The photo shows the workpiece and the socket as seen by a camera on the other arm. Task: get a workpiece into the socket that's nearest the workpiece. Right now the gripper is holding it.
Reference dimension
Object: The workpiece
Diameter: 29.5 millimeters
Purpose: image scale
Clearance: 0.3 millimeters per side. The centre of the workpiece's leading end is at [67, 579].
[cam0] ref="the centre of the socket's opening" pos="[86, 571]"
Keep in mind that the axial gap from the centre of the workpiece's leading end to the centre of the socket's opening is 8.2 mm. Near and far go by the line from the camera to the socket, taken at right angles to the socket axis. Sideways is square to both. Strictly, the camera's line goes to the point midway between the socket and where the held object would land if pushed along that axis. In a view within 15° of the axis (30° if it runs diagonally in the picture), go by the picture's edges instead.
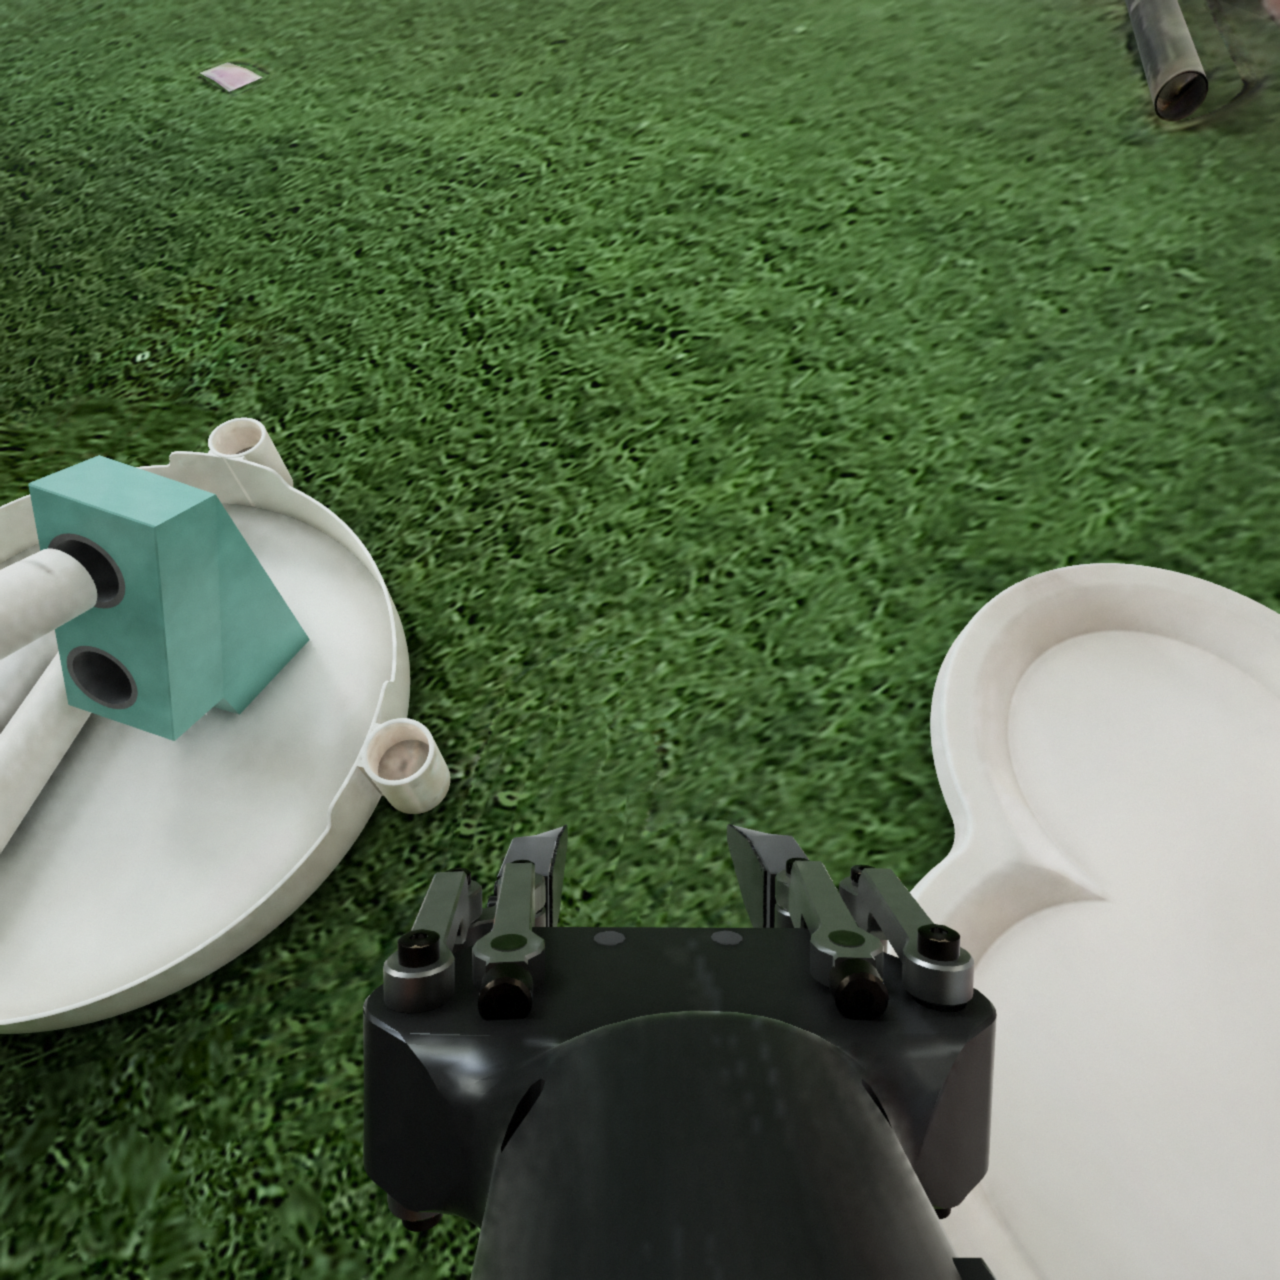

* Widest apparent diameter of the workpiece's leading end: 76 px
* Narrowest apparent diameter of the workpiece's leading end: 42 px
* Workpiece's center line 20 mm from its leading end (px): [25, 601]
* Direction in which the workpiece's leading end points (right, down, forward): [0.24, -0.51, 0.83]
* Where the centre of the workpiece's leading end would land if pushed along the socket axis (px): [82, 571]
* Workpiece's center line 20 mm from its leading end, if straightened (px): [27, 601]
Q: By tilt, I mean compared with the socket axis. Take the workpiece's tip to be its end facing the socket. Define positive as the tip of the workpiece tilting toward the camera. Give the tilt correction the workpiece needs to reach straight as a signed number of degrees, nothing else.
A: -3
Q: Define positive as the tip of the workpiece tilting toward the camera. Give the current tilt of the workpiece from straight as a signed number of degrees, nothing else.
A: 3
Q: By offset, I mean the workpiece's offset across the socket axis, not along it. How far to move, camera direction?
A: 1.9 mm toward the camera.
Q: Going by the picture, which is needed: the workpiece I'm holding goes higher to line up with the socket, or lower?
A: lower
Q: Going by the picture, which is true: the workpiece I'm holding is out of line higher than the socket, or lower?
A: higher
